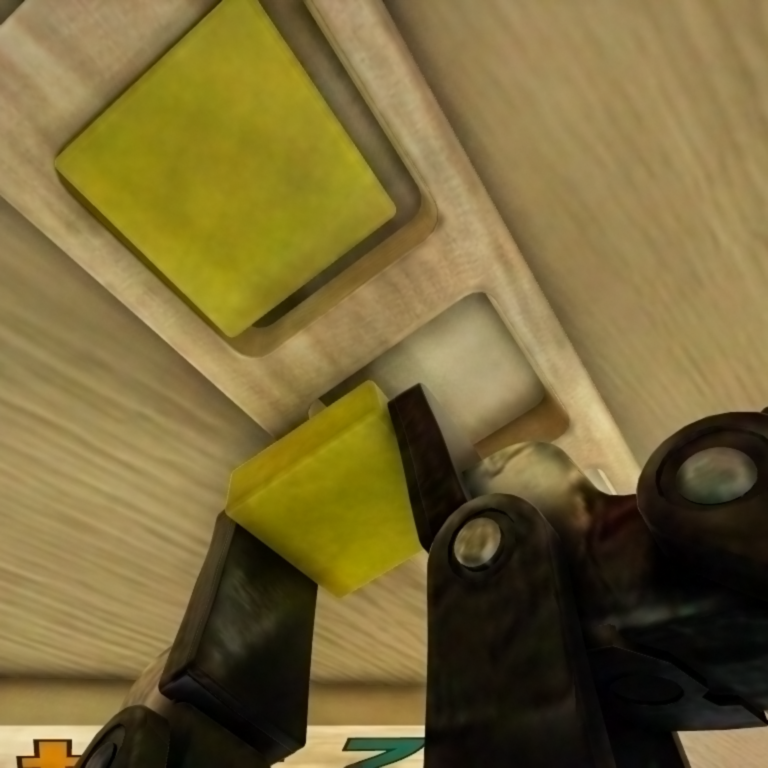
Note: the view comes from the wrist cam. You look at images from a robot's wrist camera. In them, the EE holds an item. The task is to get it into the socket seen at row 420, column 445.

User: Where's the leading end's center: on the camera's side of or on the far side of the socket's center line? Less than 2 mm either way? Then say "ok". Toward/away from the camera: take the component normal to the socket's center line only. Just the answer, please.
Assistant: far side
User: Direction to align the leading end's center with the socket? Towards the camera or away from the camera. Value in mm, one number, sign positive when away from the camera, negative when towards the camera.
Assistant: -5
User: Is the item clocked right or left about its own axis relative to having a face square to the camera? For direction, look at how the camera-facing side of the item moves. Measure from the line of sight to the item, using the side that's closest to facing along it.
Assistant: left
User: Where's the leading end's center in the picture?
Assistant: (350, 476)
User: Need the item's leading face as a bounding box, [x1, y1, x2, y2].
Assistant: [228, 375, 460, 558]
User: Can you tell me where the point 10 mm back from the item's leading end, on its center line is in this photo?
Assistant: (355, 514)
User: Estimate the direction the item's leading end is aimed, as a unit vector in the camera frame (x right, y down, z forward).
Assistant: [-0.14, -0.50, 0.85]
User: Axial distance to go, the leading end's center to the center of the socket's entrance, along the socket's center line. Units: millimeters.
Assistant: 3 mm
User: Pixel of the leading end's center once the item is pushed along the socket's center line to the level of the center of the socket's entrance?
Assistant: (349, 466)
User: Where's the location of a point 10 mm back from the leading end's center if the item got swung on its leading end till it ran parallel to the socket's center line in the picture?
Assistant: (355, 515)
